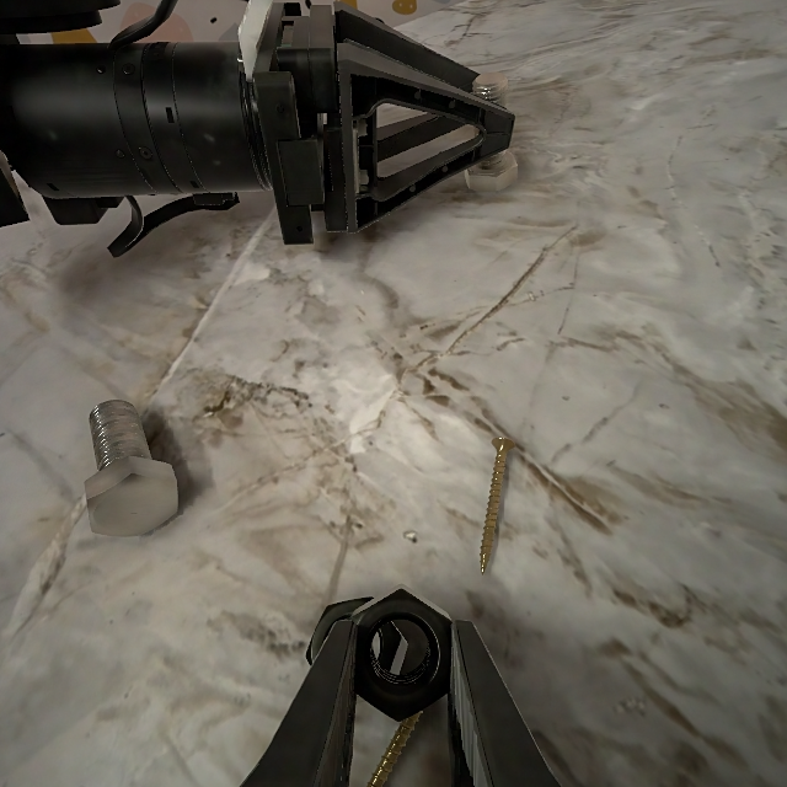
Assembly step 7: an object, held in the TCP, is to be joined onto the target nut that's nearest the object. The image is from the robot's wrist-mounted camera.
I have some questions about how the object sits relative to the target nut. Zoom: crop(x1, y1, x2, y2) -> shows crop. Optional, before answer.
crop(240, 407, 620, 787)
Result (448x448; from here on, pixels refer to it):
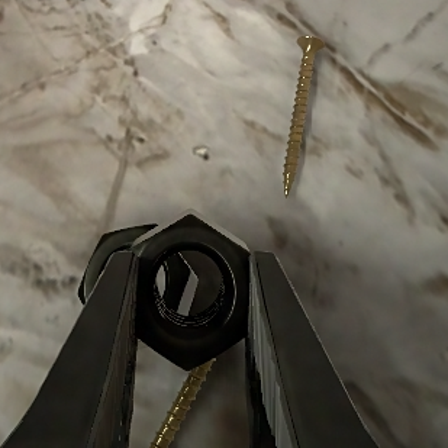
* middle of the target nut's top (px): x=132, y=281
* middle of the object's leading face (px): x=189, y=275
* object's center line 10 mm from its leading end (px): x=189, y=288
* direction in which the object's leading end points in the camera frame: [0.02, 0.28, 0.96]
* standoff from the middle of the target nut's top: 6.6 mm
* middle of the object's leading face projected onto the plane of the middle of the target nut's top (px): x=194, y=281
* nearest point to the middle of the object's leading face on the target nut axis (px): x=124, y=275
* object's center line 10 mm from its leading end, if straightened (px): x=180, y=265

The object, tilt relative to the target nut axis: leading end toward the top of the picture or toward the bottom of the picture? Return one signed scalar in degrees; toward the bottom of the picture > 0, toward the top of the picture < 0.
-21

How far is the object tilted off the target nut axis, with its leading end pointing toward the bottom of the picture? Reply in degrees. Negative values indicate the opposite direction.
-21

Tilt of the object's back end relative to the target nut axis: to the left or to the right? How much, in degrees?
right, 8°

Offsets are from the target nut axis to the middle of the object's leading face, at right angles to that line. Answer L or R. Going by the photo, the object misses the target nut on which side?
R

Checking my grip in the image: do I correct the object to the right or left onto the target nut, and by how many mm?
Left, 12.5 mm
